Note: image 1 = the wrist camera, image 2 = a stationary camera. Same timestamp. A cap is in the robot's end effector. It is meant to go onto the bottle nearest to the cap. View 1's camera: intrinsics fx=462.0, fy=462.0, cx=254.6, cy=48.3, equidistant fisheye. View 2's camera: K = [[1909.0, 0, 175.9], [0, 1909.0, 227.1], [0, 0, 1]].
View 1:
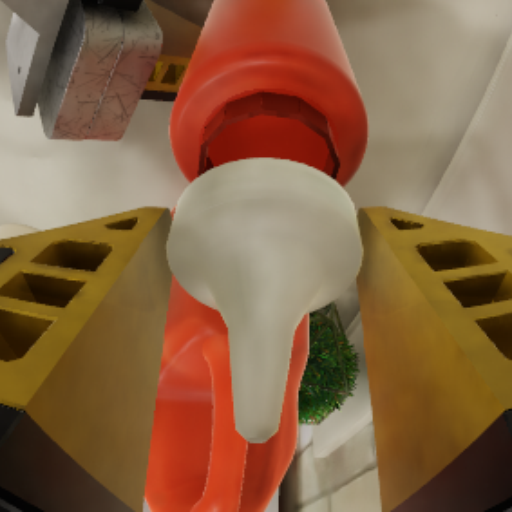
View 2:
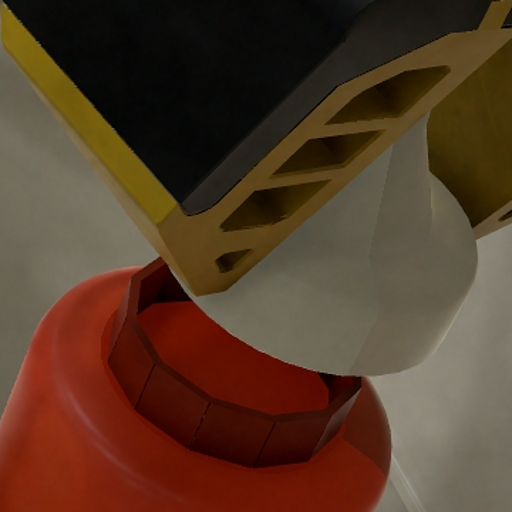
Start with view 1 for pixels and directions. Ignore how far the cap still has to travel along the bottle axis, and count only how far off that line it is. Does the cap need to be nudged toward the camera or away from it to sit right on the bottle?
Toward it
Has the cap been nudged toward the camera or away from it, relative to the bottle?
Away from it
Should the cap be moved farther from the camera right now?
No
